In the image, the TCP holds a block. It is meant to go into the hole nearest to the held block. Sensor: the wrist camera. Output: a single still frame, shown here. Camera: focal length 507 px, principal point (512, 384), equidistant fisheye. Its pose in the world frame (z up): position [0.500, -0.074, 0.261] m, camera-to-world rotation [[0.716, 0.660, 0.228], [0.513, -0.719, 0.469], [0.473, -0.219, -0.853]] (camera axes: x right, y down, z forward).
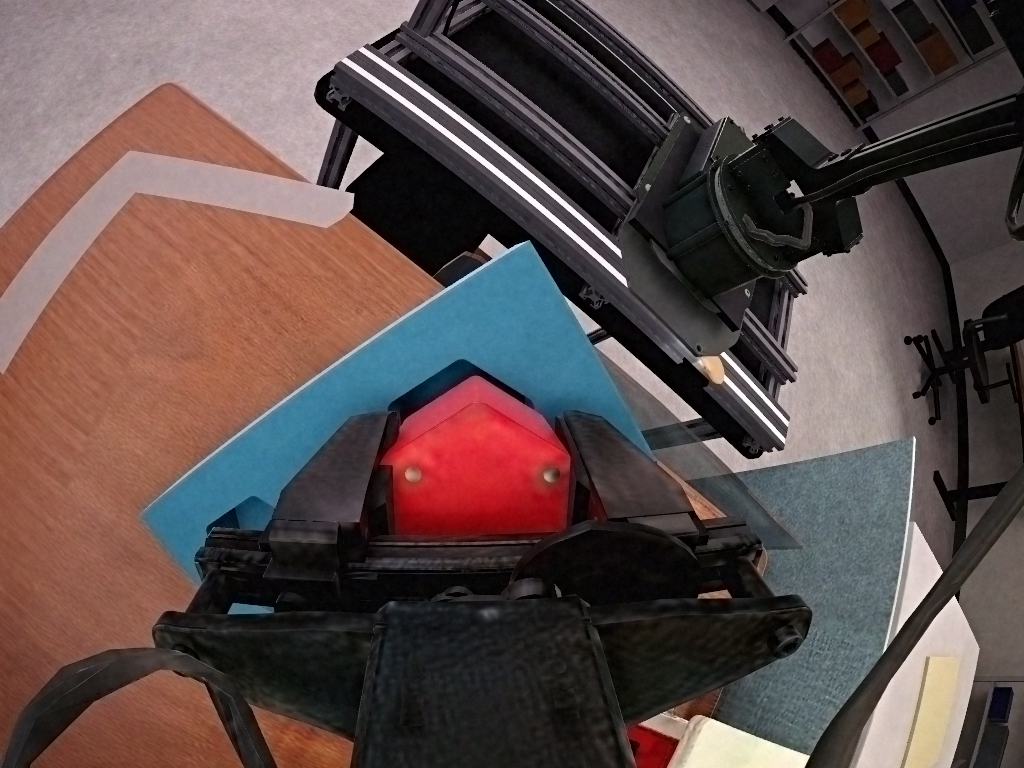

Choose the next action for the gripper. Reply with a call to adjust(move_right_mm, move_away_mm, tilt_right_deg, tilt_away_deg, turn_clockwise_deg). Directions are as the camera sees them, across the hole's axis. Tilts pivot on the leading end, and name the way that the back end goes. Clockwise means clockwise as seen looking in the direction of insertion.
adjust(-3.5, -2.1, 0, 6, 0)

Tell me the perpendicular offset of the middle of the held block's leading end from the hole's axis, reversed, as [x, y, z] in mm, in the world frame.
[-3.9, -0.7, -0.5]

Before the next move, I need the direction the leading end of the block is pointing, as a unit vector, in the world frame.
[0.07, 0.52, -0.85]

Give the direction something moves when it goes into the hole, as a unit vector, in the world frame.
[0.00, 0.58, -0.82]
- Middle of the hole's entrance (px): (463, 442)
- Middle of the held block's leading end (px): (477, 457)
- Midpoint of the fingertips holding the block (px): (476, 456)
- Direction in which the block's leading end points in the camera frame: [-0.08, -0.14, 0.99]
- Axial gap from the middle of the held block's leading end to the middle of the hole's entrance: 6 mm
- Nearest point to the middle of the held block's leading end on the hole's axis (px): (463, 450)
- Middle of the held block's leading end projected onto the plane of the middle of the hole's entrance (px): (476, 449)
